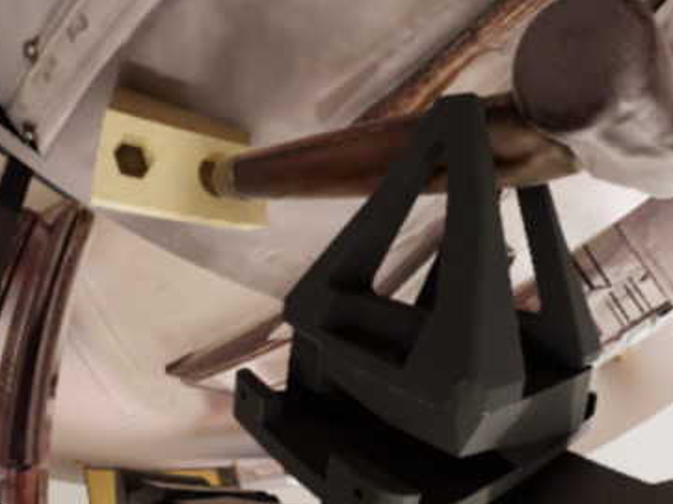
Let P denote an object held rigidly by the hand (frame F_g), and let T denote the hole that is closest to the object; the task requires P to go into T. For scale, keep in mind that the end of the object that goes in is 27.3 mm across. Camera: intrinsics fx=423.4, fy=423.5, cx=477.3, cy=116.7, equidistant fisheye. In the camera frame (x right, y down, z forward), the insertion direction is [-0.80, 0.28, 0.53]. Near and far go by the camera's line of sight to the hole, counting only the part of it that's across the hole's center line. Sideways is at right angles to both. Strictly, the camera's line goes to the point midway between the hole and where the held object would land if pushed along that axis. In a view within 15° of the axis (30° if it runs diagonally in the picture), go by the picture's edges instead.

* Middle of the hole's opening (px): (219, 174)
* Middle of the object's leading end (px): (230, 178)
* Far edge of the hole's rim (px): (236, 165)
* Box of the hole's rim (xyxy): [198, 152, 239, 197]
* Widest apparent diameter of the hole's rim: 46 px
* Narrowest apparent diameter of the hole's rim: 40 px
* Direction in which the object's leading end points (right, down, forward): [-0.83, 0.16, 0.54]
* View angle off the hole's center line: 22°
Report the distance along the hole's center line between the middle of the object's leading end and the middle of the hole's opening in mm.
Can't tell exactly from this far: about 0 to 31 mm. A closer look would help.
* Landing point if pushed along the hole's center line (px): (220, 183)
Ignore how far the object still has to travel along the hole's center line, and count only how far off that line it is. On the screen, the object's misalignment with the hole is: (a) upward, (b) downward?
(b) downward
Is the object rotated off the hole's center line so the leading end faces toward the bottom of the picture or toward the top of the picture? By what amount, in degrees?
Up, 7°
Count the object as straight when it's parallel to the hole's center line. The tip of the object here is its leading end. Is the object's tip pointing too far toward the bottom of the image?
No
